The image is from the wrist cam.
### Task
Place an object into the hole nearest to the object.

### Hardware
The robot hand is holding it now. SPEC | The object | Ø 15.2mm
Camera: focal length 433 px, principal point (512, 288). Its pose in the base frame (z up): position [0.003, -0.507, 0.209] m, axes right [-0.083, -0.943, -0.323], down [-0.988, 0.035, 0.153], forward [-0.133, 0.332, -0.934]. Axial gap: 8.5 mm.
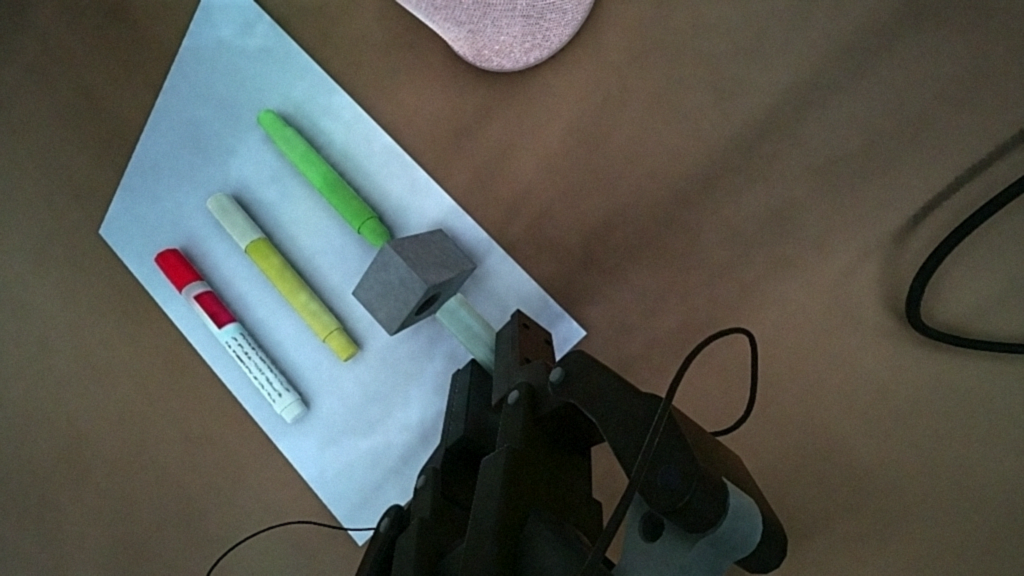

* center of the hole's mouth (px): (428, 303)
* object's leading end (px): (447, 304)
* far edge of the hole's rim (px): (431, 306)
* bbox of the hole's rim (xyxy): [414, 291, 441, 316]
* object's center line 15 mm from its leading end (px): (470, 328)
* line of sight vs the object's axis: 81 degrees
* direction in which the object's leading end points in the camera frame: [-0.70, -0.71, 0.09]
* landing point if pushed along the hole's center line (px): (434, 291)
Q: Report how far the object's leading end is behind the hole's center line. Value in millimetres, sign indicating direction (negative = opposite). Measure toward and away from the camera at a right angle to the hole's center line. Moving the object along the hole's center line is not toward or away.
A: -9.7
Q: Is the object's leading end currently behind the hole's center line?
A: no
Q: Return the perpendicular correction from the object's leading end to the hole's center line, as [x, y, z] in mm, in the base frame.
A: [-6.6, 7.3, -5.7]
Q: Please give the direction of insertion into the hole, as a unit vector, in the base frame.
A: [0.74, 0.67, 0.00]
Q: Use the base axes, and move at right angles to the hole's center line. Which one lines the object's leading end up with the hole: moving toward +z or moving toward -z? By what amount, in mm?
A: 5.7 mm -z
